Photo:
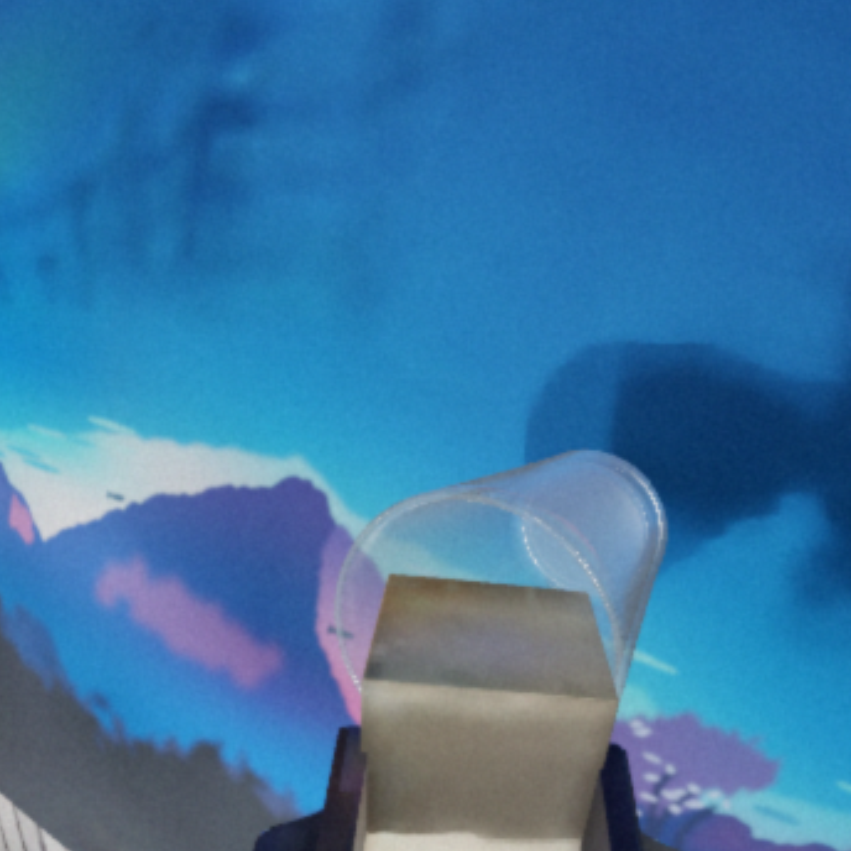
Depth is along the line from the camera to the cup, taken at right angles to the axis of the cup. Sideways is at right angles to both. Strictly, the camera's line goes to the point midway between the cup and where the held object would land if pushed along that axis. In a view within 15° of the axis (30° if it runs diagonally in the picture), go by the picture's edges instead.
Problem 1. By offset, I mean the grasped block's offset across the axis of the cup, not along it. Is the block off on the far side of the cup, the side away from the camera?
No
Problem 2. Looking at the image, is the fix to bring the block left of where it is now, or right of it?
The fix is to bring it left.
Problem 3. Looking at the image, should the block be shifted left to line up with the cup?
Yes
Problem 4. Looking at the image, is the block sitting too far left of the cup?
No
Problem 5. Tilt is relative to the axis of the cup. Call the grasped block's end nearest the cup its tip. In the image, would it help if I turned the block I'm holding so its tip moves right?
Yes
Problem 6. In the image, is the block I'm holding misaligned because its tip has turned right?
No
